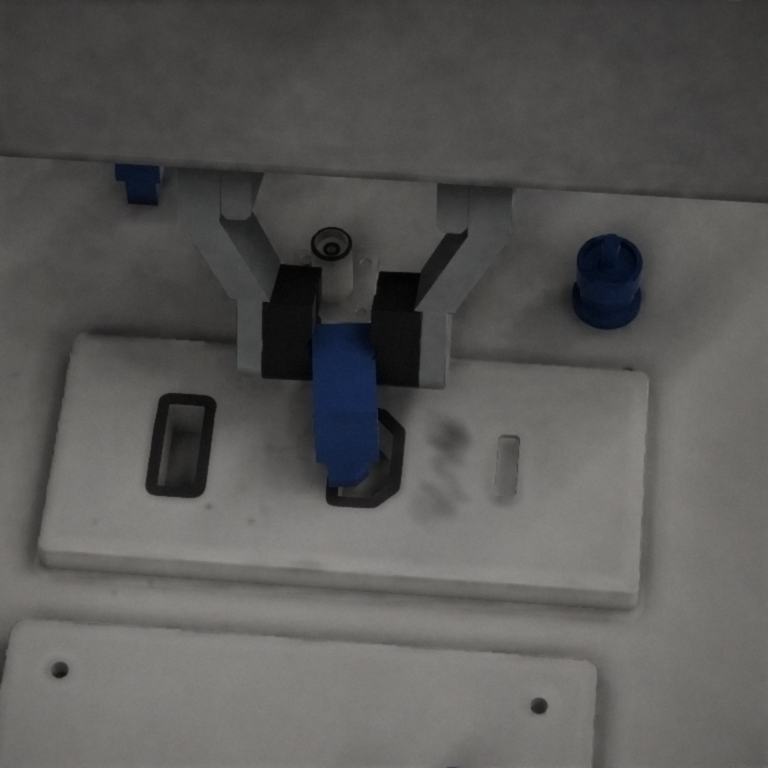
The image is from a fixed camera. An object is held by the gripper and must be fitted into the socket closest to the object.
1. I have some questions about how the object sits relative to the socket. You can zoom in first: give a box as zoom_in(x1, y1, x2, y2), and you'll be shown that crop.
zoom_in(290, 350, 520, 580)
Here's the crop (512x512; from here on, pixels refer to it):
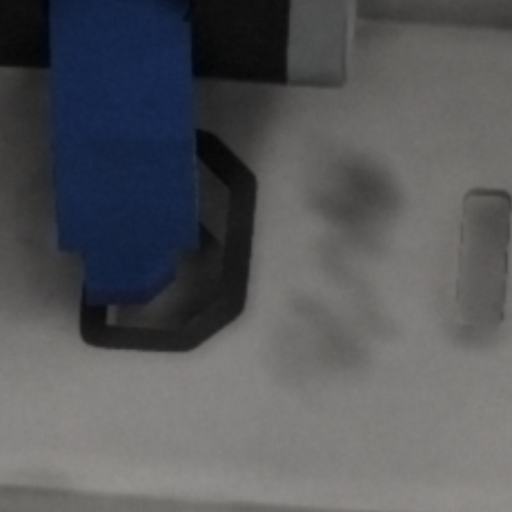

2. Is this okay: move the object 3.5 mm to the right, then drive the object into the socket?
No. Tilt the object's upper end 3.8 degrees nearer to the camera, pivoting on its bottom. Then make that move, and push it straight in.
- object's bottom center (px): [129, 221]
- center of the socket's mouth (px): [169, 238]
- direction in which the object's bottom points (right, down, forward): [0.01, 0.59, 0.81]
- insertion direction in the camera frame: [0.01, 0.54, 0.84]
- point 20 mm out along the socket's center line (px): [166, 117]
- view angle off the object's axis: 35.0 degrees
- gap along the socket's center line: 3.4 mm
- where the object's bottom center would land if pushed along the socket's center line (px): [130, 241]
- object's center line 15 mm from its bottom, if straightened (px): [125, 131]
